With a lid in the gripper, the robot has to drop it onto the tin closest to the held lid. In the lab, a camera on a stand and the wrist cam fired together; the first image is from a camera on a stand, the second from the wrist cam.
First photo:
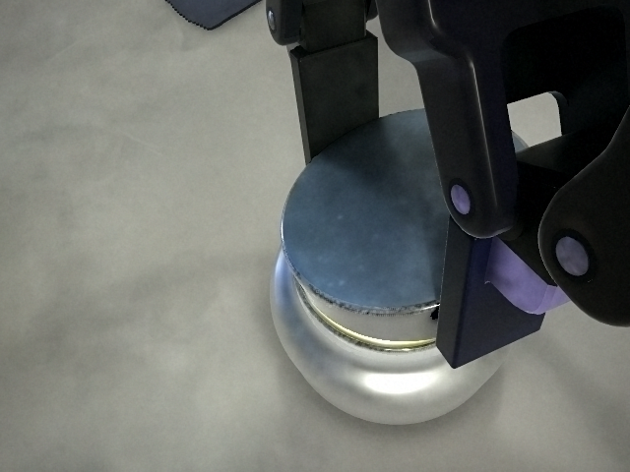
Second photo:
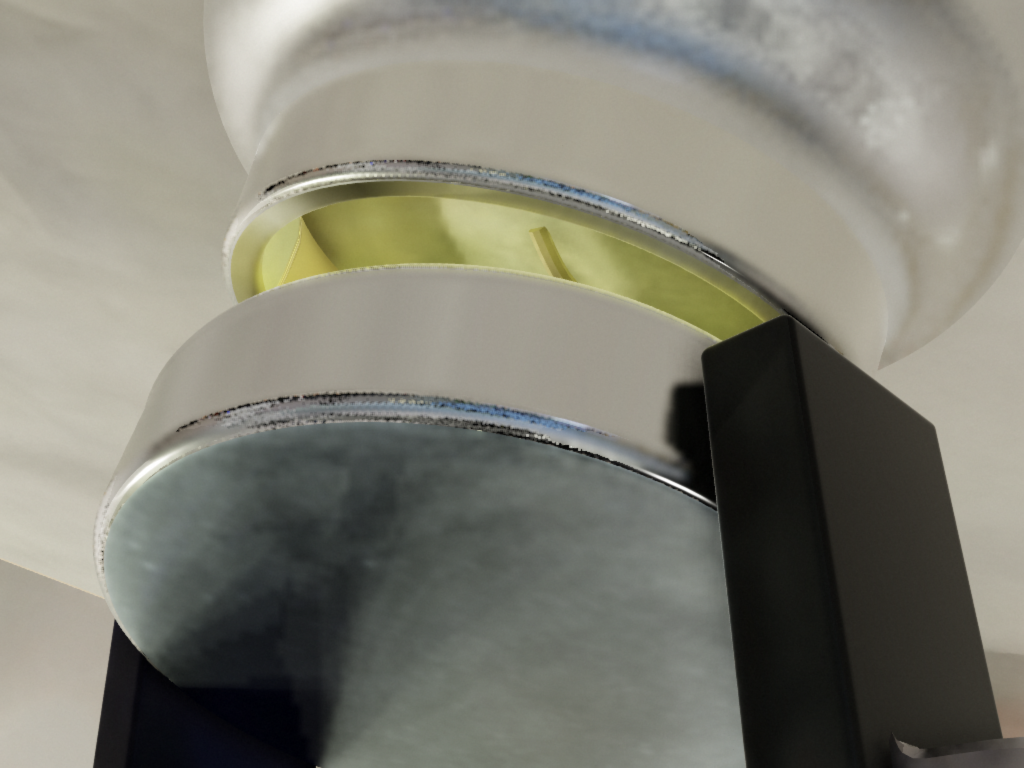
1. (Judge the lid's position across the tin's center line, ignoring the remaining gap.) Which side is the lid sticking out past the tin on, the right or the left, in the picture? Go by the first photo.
right
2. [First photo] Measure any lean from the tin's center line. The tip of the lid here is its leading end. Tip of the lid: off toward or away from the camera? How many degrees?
Toward, 9°
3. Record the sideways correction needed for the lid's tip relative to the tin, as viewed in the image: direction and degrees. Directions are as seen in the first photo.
Left, 14°
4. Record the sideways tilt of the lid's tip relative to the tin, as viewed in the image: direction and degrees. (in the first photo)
Right, 14°
